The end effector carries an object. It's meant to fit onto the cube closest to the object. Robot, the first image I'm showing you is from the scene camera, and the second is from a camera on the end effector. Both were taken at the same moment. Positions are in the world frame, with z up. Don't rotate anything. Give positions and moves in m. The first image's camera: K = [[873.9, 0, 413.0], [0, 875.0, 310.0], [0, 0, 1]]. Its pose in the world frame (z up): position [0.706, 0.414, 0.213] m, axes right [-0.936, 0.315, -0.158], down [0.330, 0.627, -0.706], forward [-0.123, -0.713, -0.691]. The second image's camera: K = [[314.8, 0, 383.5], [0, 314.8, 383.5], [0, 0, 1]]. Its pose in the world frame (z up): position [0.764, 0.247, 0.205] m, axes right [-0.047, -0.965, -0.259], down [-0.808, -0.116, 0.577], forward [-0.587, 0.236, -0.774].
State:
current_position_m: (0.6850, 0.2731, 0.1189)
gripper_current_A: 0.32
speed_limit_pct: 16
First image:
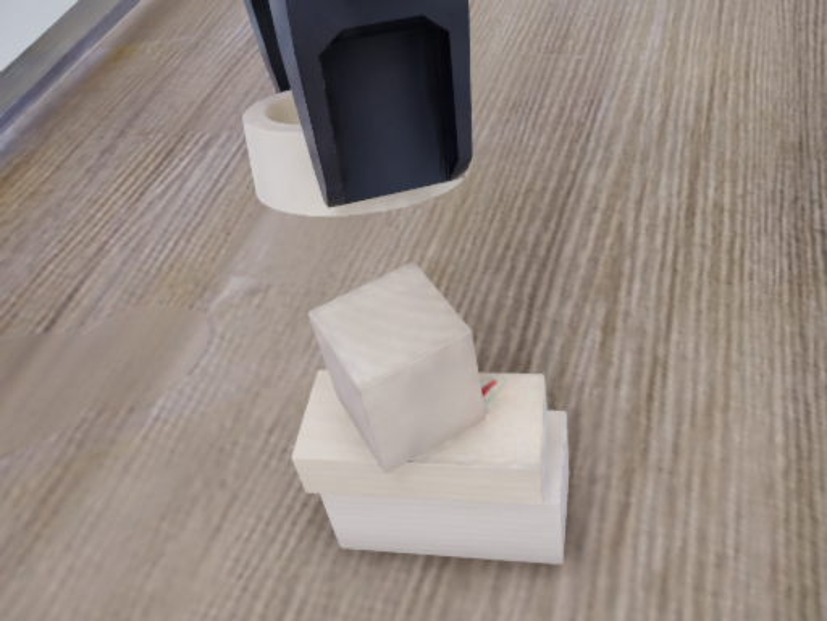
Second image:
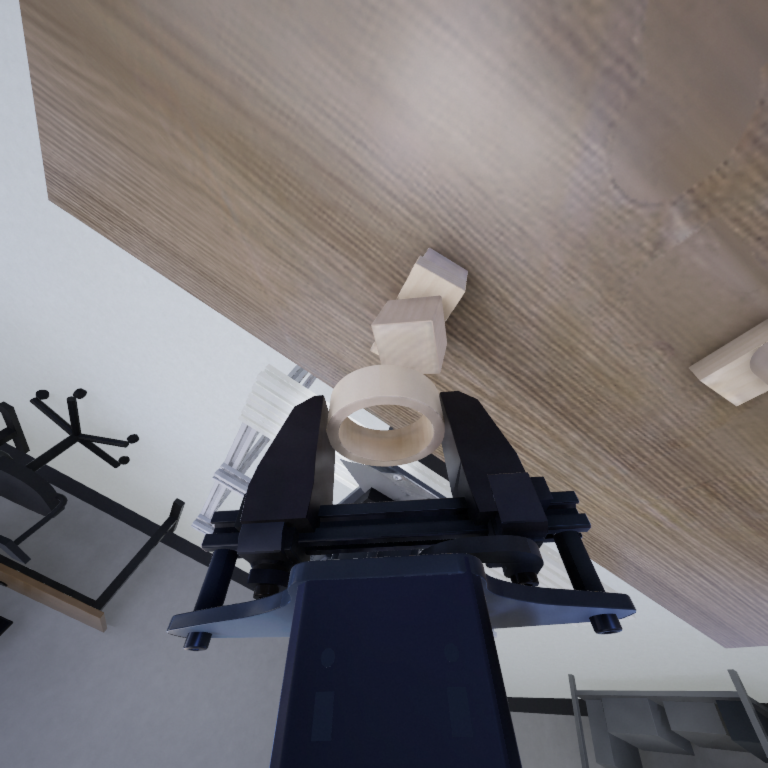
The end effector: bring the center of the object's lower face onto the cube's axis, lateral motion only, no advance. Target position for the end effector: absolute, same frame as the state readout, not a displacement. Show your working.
Now at (0.6850, 0.2731, 0.1189)
Move by (0.0021, -0.0002, 0.0000)
x: 0.6850 + 0.0021 = 0.6871
y: 0.2731 - 0.0002 = 0.2729
z: 0.1189 + 0.0000 = 0.1189
Answer: (0.6871, 0.2729, 0.1189)
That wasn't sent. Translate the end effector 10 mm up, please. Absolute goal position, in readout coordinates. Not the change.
(0.6850, 0.2731, 0.1289)
